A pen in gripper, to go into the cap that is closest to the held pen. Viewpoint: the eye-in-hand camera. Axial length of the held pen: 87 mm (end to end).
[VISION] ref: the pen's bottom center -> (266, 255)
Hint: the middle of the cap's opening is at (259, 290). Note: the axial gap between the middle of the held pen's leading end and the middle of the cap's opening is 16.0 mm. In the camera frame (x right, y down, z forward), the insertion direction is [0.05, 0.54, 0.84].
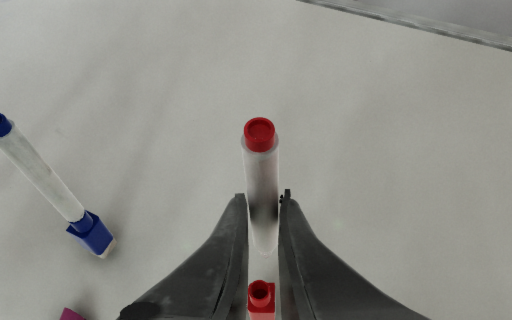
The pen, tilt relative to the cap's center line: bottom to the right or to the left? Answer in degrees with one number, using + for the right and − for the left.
0
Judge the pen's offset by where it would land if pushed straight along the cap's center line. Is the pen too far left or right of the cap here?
right
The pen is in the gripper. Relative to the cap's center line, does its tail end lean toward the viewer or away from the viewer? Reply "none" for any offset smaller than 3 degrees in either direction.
none
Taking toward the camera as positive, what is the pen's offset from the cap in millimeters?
-8.7 mm
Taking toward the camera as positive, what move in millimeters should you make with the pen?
8.7 mm
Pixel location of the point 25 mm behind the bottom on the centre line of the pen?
(264, 230)
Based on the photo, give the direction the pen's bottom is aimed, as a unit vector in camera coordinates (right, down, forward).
[0.04, 0.53, 0.85]
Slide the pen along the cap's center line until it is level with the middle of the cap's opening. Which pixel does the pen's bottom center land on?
(267, 268)
